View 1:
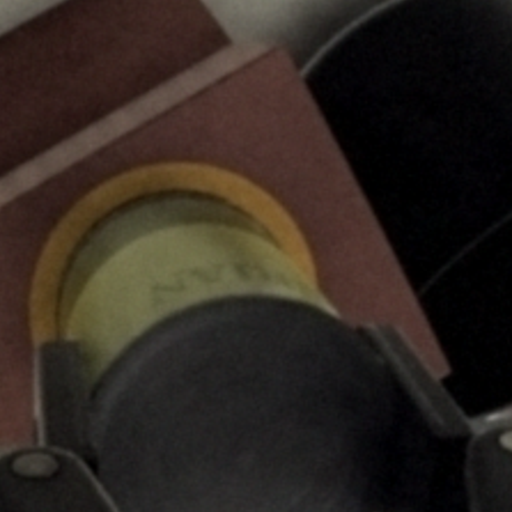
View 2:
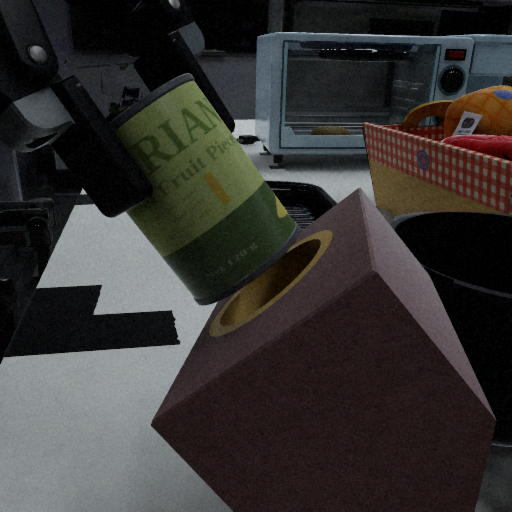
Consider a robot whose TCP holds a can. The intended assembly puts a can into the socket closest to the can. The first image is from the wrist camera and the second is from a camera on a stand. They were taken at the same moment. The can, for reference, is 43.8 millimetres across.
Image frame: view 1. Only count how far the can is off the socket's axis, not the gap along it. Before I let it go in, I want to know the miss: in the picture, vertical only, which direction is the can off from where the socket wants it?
Up

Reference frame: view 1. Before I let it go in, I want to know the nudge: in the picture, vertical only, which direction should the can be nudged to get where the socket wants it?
Down

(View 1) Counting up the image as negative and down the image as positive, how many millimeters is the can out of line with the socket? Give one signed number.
-1.4 mm

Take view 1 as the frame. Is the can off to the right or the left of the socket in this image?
The left

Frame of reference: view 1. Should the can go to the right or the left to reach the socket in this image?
The right

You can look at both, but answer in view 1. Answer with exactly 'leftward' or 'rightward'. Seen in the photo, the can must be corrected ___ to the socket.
rightward

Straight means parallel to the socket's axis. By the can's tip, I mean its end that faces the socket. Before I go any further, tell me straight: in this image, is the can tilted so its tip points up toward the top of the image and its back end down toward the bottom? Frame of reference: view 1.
Yes

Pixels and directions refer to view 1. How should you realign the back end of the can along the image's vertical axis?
Tilt it up

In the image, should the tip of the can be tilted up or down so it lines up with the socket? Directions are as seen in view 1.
down
